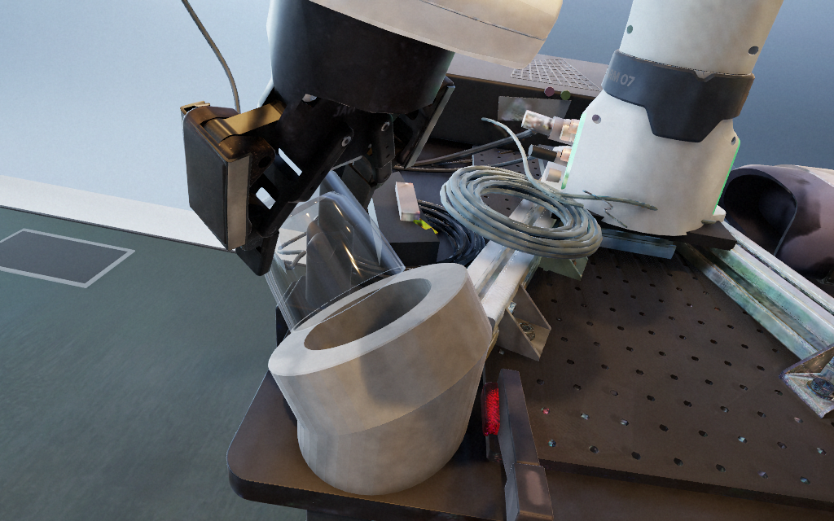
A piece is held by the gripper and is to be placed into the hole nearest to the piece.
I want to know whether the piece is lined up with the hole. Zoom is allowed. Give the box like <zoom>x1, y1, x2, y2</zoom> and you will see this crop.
<zoom>200, 130, 470, 400</zoom>
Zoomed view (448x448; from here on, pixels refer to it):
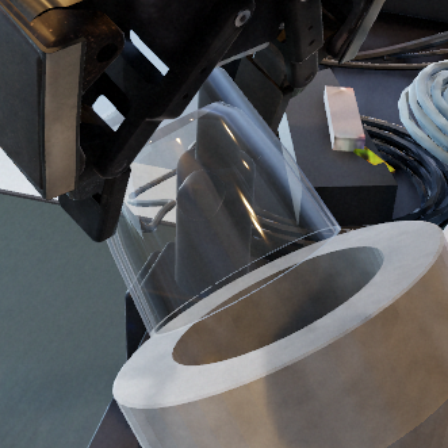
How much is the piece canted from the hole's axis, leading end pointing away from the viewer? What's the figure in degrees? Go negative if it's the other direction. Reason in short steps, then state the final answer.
If it were straight, the piece would be seen about 77° from end-on
It's seen about 83° from end-on
Its rear end leans 83 - 77 = 6° away from the viewer, so its leading end points toward the viewer
Answer: -6
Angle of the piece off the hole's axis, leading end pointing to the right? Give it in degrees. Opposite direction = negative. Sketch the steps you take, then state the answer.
Leading end at (246, 279)
50 mm back along its center line: (176, 156)
If it were straight, that would be at (183, 152)
The difference has a component of 8.4 px to the left
At about 2.92 px/mm, that's 8.4 / 2.92 = 2.9 mm
Its rear end leans asin(2.9 / 50) = 3° that way, so its leading end points to the right
Answer: 3
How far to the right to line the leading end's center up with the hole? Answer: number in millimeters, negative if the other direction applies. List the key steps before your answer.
Leading end at (246, 279), hole at (278, 301)
Gap along the axis ≈ 9.5 mm
Pushed straight in, it lands at (257, 301)
Its miss has a component of 18.5 px to the left
Scale that way ≈ 2.86 px/mm
Offset = 18.5 / 2.86 = 6.5 mm
Answer: 6.5
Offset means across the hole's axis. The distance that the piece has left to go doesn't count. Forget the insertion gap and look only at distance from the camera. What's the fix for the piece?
Move it toward the camera.
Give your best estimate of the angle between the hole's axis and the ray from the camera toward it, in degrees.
75
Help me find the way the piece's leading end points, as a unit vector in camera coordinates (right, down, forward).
[0.48, 0.87, 0.12]
